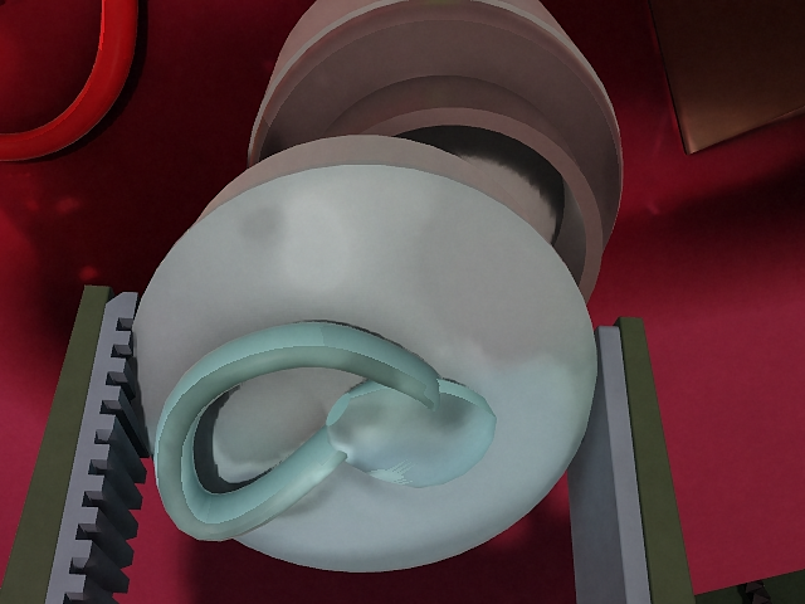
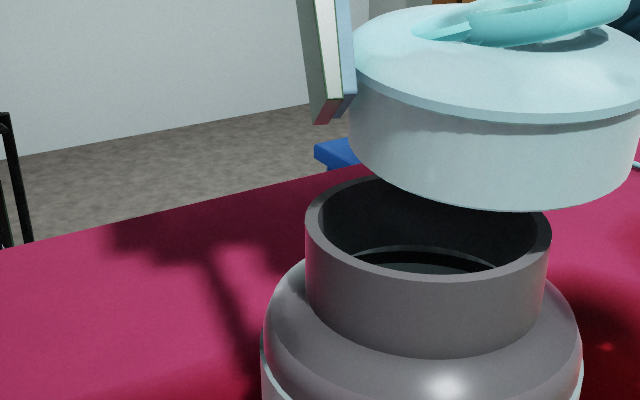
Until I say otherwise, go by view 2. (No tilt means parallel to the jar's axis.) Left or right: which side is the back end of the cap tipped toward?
Right

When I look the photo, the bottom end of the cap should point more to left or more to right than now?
right

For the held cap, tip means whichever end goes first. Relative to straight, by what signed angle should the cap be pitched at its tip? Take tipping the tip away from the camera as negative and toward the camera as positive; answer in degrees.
+5.2°

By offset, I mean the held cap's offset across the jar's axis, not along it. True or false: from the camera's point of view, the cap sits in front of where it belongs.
False

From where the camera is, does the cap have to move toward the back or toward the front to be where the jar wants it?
front

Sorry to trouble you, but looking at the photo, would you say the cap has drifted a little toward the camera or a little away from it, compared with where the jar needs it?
away

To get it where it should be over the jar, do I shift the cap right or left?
left

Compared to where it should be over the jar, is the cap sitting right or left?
right
